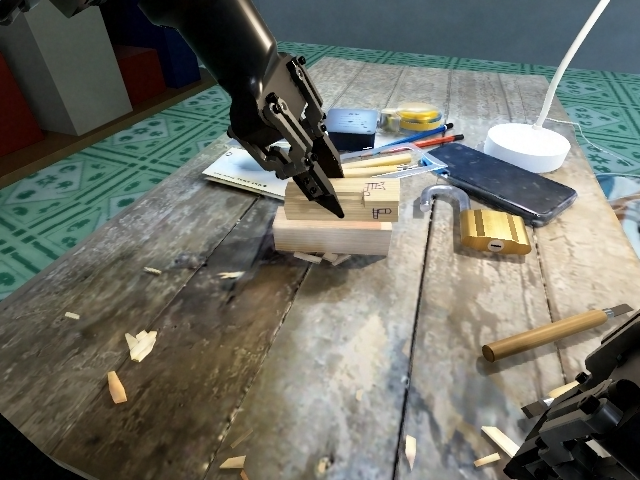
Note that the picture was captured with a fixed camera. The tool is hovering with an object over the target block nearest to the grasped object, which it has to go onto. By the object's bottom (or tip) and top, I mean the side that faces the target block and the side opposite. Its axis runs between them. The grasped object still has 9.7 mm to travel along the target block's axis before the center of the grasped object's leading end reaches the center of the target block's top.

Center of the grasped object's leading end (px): (342, 209)
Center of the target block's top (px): (332, 217)
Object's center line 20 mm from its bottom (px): (340, 192)
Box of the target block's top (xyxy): [272, 205, 392, 230]
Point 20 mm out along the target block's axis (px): (333, 199)
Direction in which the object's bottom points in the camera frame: [0.14, 0.69, 0.71]
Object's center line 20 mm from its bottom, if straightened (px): (343, 191)
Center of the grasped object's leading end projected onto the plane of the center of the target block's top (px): (342, 218)
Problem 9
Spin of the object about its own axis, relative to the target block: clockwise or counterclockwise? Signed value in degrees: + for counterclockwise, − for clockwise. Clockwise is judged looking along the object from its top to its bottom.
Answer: -7
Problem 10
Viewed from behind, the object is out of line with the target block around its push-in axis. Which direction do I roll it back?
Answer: Counterclockwise
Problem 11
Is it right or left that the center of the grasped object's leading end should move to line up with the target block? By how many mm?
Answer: Left, 9.3 mm
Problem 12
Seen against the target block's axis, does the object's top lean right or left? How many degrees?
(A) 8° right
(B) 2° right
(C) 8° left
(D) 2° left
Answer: C
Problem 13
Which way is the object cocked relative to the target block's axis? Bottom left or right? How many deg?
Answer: Right, 8°
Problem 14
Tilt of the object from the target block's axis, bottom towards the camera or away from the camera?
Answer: Away
